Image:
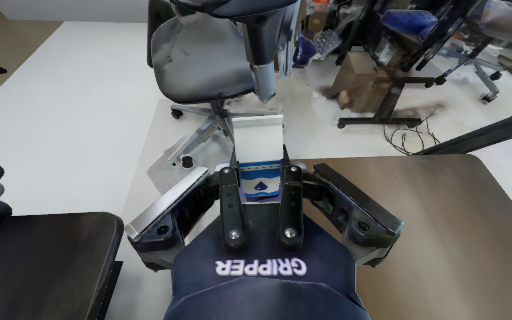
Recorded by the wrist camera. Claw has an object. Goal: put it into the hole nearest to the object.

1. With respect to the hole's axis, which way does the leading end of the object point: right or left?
right
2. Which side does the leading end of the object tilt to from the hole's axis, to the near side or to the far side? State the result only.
near side
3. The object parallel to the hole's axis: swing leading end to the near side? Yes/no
no
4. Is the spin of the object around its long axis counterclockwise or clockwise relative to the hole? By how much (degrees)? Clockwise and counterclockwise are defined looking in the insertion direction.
clockwise, 8°
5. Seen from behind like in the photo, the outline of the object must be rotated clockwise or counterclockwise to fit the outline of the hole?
counterclockwise
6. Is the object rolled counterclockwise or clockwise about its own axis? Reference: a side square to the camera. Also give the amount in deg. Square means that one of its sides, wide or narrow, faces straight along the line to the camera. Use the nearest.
counterclockwise, 2°
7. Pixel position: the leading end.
x=260, y=182
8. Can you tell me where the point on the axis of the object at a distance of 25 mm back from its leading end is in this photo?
x=260, y=172
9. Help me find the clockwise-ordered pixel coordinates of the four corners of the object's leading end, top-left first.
x=244, y=170, x=273, y=167, x=277, y=195, x=245, y=197
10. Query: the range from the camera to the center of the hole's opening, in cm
23.8 cm
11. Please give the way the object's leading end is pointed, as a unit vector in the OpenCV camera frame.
[0.04, 0.55, 0.84]
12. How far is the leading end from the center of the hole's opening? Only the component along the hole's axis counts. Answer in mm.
Can't tell exactly at this size: roughly 9 to 34 mm. A closer look would help.
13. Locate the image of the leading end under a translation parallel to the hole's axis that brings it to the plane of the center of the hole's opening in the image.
x=260, y=185
